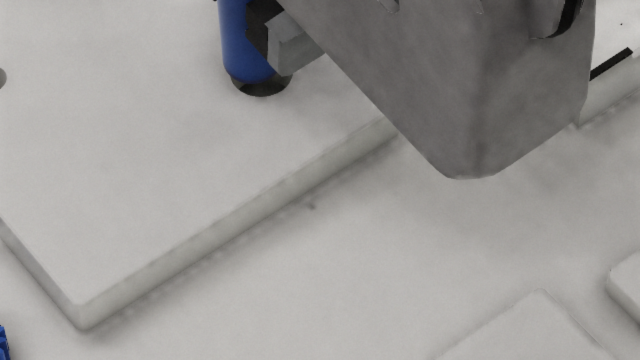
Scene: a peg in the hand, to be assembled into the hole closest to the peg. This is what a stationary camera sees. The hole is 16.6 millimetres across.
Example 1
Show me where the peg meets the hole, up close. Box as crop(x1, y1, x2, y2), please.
crop(180, 0, 330, 150)
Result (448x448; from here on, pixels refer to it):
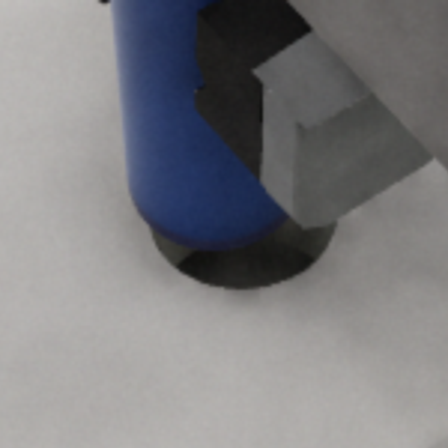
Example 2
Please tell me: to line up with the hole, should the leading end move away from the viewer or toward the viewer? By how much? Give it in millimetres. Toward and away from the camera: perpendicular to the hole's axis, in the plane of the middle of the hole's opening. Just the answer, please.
Toward, 2 mm
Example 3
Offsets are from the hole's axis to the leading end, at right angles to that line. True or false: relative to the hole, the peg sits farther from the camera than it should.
True
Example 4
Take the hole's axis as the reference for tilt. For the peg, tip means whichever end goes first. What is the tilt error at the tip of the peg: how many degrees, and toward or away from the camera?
8° away from the camera
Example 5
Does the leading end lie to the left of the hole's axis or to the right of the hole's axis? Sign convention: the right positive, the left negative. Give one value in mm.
-2
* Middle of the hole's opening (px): (243, 214)
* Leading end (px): (216, 176)
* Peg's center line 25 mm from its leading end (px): (204, 26)
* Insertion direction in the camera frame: [0.01, 0.59, 0.81]
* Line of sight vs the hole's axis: 39 degrees
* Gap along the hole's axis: 3 mm
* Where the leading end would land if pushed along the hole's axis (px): (217, 196)
